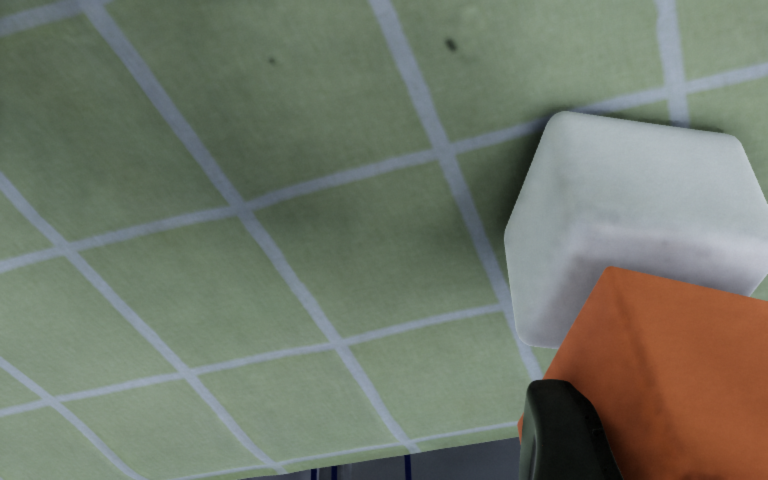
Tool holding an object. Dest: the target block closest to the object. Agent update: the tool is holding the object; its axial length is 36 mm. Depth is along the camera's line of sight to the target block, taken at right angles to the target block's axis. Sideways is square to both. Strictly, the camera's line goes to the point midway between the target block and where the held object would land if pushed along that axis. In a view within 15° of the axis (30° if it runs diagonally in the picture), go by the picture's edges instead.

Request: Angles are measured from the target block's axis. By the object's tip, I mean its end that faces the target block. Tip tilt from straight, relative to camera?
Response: 9° away from the camera.
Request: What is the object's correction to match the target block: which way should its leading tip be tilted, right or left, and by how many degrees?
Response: Right, 5 degrees
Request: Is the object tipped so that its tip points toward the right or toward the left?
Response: Its tip points toward the left.
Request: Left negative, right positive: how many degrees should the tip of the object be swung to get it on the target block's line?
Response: 5°
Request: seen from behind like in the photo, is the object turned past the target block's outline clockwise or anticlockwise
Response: clockwise
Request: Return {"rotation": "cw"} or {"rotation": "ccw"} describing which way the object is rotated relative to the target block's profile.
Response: {"rotation": "cw"}
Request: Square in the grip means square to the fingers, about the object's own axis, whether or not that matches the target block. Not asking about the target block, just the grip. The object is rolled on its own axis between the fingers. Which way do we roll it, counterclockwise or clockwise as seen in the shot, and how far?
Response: Counterclockwise, 16°
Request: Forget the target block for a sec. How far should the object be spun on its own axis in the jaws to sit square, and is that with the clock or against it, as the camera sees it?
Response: 16 degrees against the clock
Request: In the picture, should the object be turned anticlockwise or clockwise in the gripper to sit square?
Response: anticlockwise
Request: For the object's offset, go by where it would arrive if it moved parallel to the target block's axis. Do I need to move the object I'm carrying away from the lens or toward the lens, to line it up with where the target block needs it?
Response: I need to move it toward the lens.
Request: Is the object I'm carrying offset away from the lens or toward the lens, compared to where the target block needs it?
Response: It's offset away from the lens.
